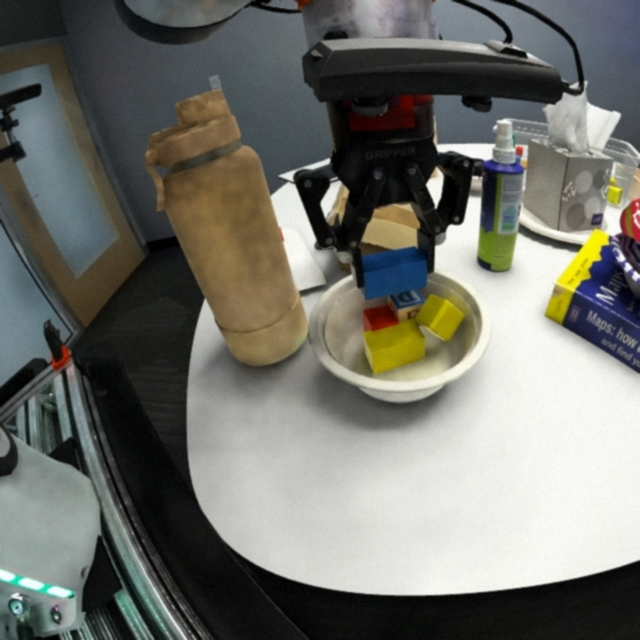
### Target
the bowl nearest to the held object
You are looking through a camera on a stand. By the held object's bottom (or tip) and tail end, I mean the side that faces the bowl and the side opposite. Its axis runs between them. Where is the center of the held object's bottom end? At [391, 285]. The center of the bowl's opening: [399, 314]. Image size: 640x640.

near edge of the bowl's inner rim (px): [402, 381]
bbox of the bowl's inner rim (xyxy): [317, 267, 481, 380]
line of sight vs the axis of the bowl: 49°
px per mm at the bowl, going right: 1.2
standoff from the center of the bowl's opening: 3.1 mm
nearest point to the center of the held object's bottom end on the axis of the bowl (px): [399, 311]
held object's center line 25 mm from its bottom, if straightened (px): [389, 262]
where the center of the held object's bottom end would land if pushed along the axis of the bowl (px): [391, 288]
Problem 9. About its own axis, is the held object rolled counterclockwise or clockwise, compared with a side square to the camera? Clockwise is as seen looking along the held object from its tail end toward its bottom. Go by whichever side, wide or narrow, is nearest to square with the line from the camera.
counterclockwise
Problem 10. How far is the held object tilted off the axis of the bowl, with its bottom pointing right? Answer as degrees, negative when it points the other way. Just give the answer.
-3
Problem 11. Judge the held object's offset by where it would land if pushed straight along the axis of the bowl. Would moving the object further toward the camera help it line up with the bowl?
Yes
